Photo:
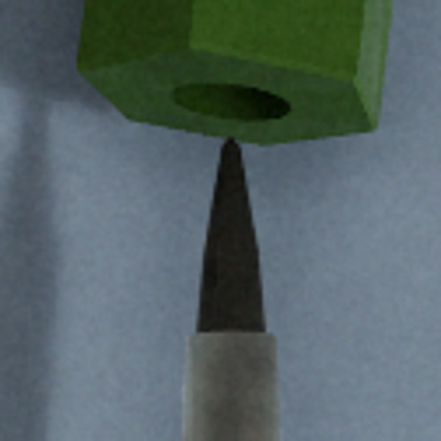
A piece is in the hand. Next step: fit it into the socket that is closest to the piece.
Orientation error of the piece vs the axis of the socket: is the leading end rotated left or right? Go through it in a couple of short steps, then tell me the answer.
Leading end at (230, 134)
20 mm back along its center line: (231, 376)
If it were straight, that would be at (199, 374)
The difference has a component of 31.6 px right
At about 12.27 px/mm, that's 31.6 / 12.27 = 2.6 mm
Its back end leans asin(2.6 / 20) = 7° that way, so its leading end points left
So: Left
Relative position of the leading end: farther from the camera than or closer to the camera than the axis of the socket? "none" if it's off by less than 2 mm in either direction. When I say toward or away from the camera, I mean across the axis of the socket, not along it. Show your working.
Leading end at (230, 134), socket at (230, 102)
Gap along the axis ≈ 4.0 mm
Pushed straight in, it lands at (236, 88)
Its miss has a component of 15.3 px closer to the camera
Scale that way ≈ 3.54 px/mm
Offset = 15.3 / 3.54 = 4.3 mm
So: Closer
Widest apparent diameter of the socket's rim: 121 px
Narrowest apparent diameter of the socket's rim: 35 px
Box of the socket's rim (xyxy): [170, 82, 291, 121]
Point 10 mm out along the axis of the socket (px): (216, 216)
